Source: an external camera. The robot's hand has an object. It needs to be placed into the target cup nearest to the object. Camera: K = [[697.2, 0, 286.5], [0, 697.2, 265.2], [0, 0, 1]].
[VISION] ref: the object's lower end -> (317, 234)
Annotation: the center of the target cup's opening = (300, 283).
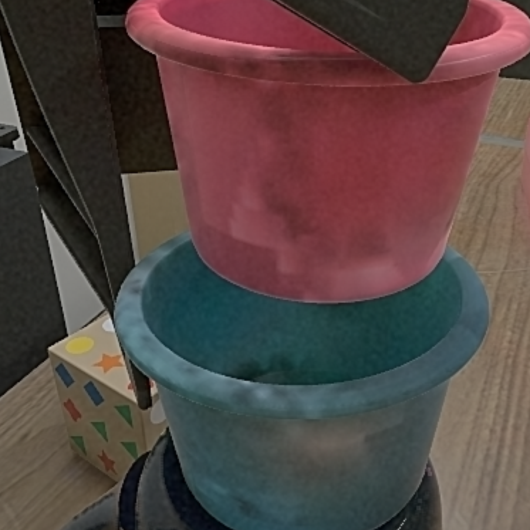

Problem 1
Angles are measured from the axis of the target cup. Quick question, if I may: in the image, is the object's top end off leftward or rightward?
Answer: It is off 2° rightward.
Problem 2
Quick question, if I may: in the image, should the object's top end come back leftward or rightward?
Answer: It should come back 2° leftward.
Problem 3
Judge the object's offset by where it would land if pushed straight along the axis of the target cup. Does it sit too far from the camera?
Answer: Yes.
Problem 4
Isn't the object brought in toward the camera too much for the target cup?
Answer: No
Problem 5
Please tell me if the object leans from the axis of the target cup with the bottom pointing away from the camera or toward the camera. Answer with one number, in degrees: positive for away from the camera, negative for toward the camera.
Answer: 2
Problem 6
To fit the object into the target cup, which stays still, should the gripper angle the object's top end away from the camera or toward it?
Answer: Angle the top end 2 degrees away from the camera.
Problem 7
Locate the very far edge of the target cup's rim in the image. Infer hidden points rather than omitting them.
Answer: (301, 214)
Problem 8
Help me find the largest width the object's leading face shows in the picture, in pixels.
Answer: 252 px
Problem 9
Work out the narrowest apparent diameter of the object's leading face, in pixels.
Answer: 124 px
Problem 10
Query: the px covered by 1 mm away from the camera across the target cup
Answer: 2.5
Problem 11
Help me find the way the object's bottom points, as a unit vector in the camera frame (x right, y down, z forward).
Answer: [-0.02, 0.85, 0.53]
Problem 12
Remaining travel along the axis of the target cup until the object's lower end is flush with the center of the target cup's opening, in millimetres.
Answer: 7 mm
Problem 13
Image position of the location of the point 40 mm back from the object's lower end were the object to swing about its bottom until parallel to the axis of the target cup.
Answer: (319, 40)
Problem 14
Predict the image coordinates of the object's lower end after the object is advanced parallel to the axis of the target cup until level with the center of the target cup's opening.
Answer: (317, 263)
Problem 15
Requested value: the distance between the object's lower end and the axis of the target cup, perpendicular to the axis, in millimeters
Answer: 9 mm
